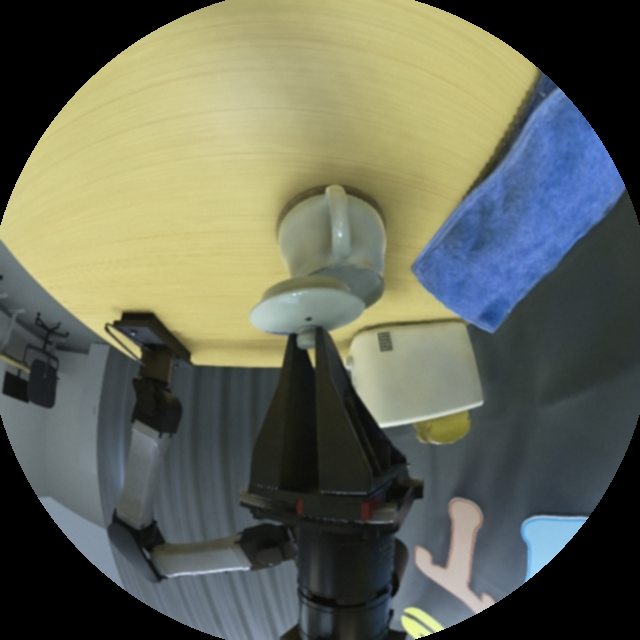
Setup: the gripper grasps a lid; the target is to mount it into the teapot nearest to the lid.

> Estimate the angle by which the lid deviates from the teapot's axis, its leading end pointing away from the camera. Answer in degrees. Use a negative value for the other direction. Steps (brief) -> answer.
Leading end at [305, 298]
20 mm back along its center line: [309, 332]
If it were straight, that would be at [307, 330]
The difference has a component of 1.8 px away from the camera
At about 0.78 px/mm, that's 1.8 / 0.78 = 2.3 mm
Its tail end leans asin(2.3 / 20) = 7° that way, so its leading end points towards the camera
Answer: -7

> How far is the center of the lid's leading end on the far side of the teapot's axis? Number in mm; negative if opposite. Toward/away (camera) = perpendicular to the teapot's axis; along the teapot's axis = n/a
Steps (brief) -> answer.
Leading end at [305, 298], teapot at [339, 295]
Gap along the axis ≈ 13.3 mm
Pushed straight in, it lands at [304, 279]
Its miss has a component of 18.2 px towards the camera
Scale that way ≈ 0.89 px/mm
Offset = 18.2 / 0.89 = 20.4 mm
Answer: -20.4

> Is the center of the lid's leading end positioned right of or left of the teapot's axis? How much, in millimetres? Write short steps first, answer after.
Leading end at [305, 298], teapot at [339, 295]
Gap along the axis ≈ 13.3 mm
Pushed straight in, it lands at [304, 279]
Its miss has a component of 33.3 px left
Scale that way ≈ 1.58 px/mm
Offset = 33.3 / 1.58 = 21.1 mm
Answer: Left, 21.1 mm

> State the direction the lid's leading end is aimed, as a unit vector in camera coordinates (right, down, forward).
[-0.12, -0.93, 0.35]

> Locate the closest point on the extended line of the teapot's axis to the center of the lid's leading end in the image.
[342, 312]
